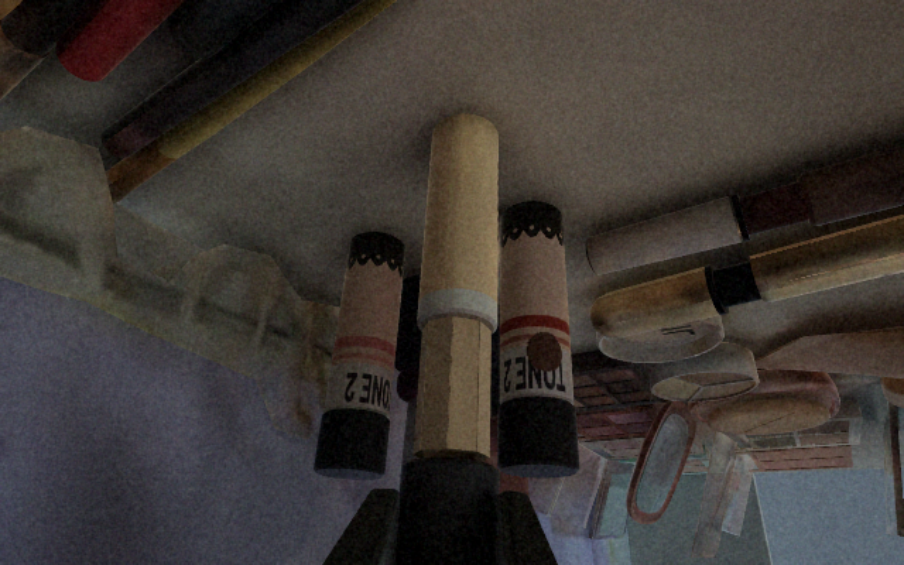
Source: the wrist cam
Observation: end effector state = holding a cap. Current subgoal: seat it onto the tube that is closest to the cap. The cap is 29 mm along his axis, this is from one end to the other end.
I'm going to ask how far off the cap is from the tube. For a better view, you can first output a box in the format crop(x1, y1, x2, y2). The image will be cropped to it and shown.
crop(330, 385, 510, 565)
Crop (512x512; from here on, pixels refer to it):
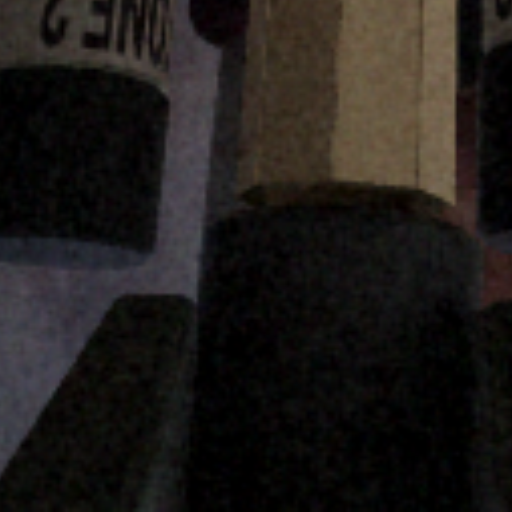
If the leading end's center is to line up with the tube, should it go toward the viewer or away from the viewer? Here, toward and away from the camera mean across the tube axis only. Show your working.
Leading end at [342, 231], tube at [345, 202]
Gap along the axis ≈ 1.2 mm
Pushed straight on, it lands at [343, 213]
Its miss has a component of 10.6 px away from the viewer
Scale that way ≈ 2.91 px/mm
Offset = 10.6 / 2.91 = 3.6 mm
Answer: Toward
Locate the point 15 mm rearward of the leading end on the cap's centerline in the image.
[328, 481]
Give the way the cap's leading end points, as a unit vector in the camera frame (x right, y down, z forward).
[0.06, -0.87, 0.48]
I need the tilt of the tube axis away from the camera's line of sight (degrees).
79°
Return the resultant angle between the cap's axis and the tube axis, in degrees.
1°
